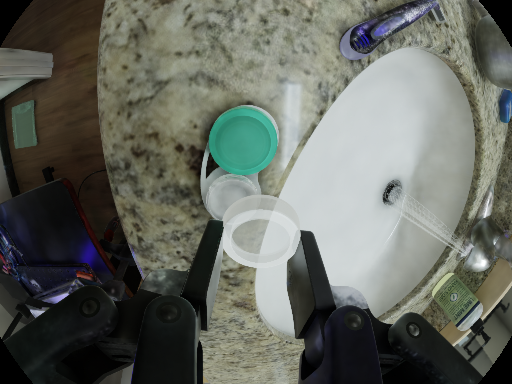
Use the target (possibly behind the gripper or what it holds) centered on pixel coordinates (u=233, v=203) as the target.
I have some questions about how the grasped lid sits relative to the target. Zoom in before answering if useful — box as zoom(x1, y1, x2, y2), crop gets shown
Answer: zoom(160, 140, 320, 300)
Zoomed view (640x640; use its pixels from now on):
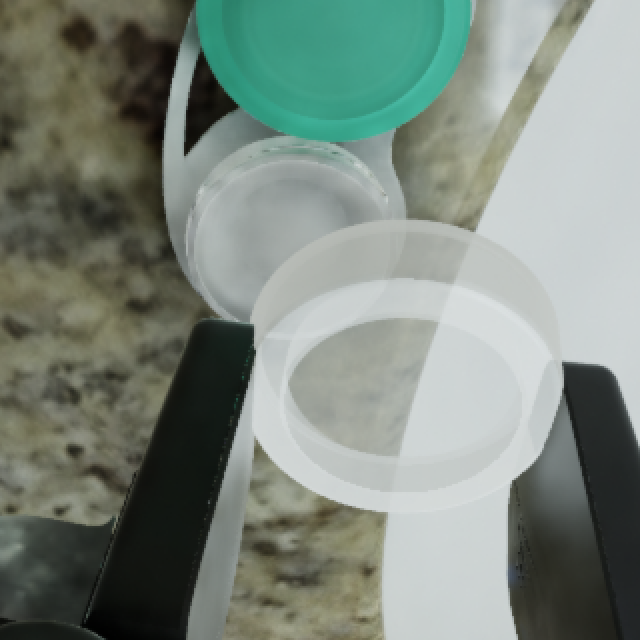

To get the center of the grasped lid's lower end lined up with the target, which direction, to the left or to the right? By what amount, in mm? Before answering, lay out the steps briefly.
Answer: Leading end at (403, 354), target at (292, 252)
Gap along the axis ≈ 24.5 mm
Pushed straight on, it lands at (371, 245)
Its miss has a component of 79.2 px to the right
Scale that way ≈ 7.87 px/mm
Offset = 79.2 / 7.87 = 10.1 mm
So: Left, 10.1 mm

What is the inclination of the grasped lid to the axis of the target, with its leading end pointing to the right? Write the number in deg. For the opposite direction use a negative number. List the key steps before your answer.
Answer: Leading end at (403, 354)
10 mm back along its center line: (403, 422)
If it were straight, that would be at (422, 416)
The difference has a component of 19.4 px to the left
At about 10.92 px/mm, that's 19.4 / 10.92 = 1.8 mm
Its tail end leans asin(1.8 / 10) = 10° that way, so its leading end points to the right
So: 10

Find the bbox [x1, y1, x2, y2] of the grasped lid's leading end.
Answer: [248, 217, 558, 463]

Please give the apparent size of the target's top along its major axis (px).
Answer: 212 px

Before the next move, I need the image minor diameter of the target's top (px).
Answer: 188 px

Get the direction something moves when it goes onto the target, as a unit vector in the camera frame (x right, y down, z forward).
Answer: [-0.15, -0.41, 0.90]

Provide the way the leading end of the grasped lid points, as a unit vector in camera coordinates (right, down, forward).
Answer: [0.03, -0.47, 0.88]
